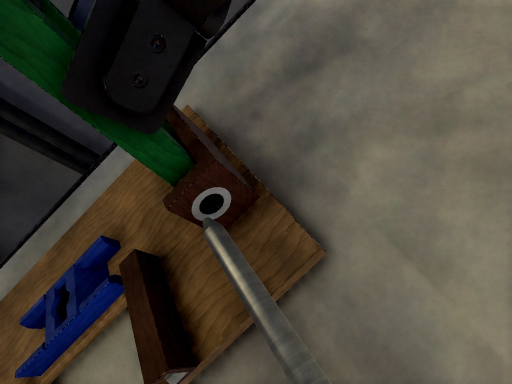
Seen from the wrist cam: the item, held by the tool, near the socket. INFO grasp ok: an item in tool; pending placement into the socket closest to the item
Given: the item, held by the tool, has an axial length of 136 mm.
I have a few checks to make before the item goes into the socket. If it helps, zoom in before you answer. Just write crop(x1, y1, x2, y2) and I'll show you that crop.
crop(130, 150, 250, 270)
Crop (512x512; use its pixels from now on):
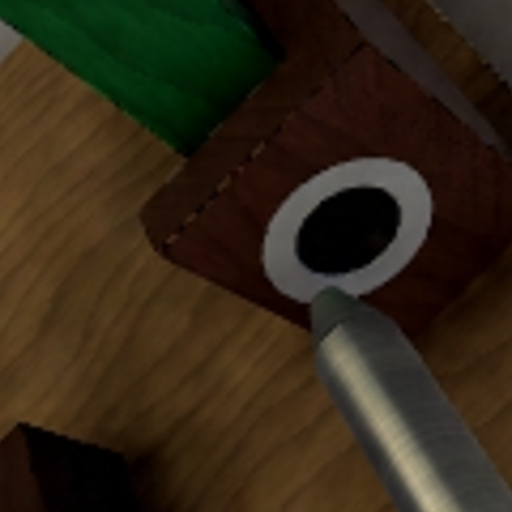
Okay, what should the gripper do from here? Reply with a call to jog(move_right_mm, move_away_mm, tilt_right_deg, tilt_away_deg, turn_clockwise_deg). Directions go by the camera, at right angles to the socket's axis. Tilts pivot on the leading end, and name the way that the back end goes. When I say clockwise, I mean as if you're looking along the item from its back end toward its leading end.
jog(6.0, 8.0, -1, 0, 0)
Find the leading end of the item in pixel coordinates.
x=325, y=299
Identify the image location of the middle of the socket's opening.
x=349, y=232
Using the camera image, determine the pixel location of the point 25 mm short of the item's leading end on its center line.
x=439, y=478
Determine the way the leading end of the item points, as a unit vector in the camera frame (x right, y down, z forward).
[-0.52, -0.56, 0.64]
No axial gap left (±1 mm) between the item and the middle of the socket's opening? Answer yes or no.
No
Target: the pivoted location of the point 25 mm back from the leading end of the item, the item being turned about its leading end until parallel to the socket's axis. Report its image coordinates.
x=435, y=480
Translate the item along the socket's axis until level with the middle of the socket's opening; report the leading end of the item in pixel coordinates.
x=276, y=218
